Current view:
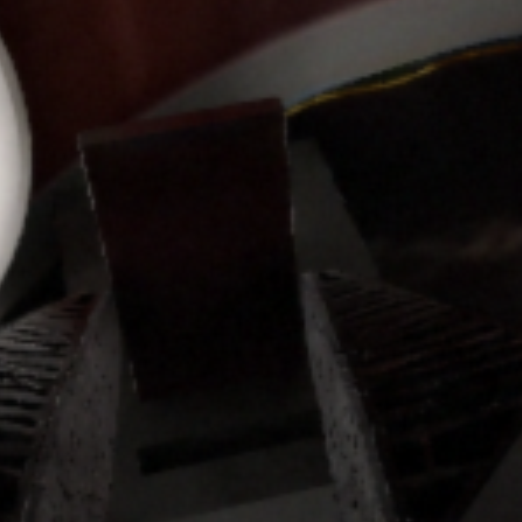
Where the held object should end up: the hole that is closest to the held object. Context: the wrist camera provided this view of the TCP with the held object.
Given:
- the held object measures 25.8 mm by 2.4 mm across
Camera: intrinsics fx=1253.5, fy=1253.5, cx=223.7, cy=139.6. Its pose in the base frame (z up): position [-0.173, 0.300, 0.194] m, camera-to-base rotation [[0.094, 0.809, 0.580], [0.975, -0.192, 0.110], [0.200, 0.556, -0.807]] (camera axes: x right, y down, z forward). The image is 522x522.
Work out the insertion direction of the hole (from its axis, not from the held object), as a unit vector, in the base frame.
[1.00, 0.00, 0.00]

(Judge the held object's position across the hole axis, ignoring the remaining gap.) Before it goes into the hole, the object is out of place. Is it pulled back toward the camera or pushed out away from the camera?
Pushed out

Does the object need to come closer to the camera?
Yes.

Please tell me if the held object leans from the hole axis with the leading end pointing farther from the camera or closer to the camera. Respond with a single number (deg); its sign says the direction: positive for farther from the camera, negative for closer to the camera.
9

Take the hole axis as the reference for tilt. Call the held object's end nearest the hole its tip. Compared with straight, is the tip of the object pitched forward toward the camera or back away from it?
The tip is pitched back away from the camera.

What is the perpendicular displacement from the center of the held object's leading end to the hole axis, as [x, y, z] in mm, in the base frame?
[0.0, -0.2, 9.5]

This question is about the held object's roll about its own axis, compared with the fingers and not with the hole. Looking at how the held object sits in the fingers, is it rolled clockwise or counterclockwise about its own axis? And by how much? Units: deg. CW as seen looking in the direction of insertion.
counterclockwise, 7°

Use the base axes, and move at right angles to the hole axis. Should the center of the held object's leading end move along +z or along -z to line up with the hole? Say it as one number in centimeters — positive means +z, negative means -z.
0.95

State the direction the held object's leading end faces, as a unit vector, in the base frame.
[0.99, 0.02, -0.15]

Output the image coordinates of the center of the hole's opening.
[234, 440]

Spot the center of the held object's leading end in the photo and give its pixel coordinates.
[221, 382]

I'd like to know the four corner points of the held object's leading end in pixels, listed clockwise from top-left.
[137, 392], [302, 359], [305, 372], [139, 405]

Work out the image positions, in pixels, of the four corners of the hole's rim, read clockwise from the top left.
[136, 448], [323, 406], [333, 433], [141, 476]

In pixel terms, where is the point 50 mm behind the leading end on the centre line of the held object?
[186, 151]

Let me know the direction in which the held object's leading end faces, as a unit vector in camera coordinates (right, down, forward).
[0.08, 0.71, 0.70]

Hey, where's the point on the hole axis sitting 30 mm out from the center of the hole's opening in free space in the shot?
[214, 290]

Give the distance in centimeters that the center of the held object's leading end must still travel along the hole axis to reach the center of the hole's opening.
0.27 cm

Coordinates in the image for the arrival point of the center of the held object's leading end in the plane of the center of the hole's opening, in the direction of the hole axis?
[222, 394]

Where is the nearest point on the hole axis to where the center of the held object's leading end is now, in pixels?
[232, 428]
